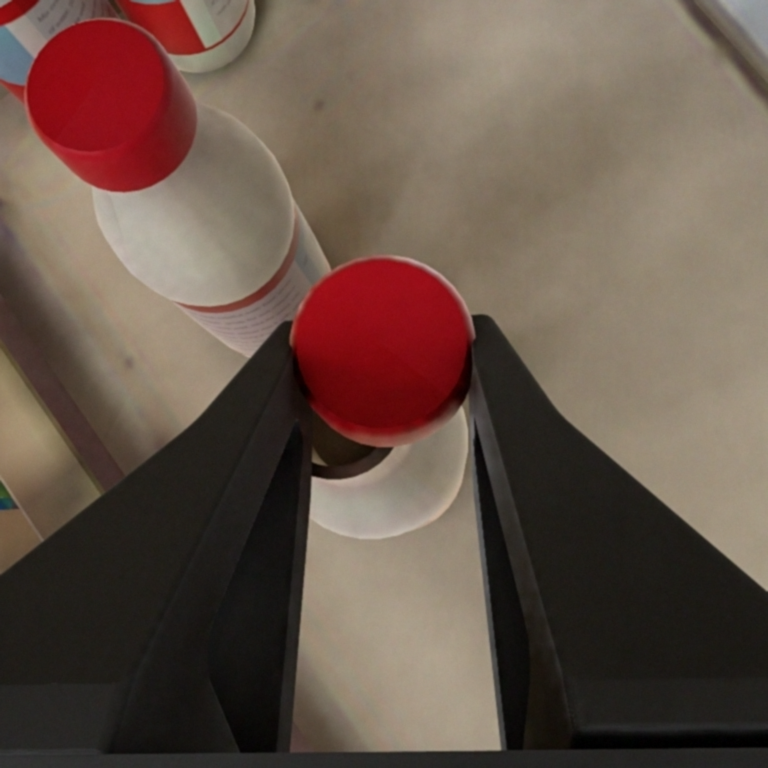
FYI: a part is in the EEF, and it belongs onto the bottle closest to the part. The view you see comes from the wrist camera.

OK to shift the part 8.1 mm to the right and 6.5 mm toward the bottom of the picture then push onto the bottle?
Not yet. That move goes the wrong way. Move the part 8.1 mm to the left and 6.5 mm toward the bottom of the picture. Then guide it straight on.
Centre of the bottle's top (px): (335, 408)
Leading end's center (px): (387, 361)
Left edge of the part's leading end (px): (301, 362)
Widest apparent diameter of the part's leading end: 173 px
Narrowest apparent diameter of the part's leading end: 169 px
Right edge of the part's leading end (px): (474, 360)
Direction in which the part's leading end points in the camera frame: [0.06, 0.14, 0.99]
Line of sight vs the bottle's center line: 10 deg

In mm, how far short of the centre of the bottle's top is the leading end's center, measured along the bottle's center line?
Unclear from nearly end-on: about 0 to 9 mm. A side view would help.
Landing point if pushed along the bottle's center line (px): (389, 364)
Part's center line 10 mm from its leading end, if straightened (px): (382, 348)
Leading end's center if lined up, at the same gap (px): (332, 405)
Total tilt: 1 deg
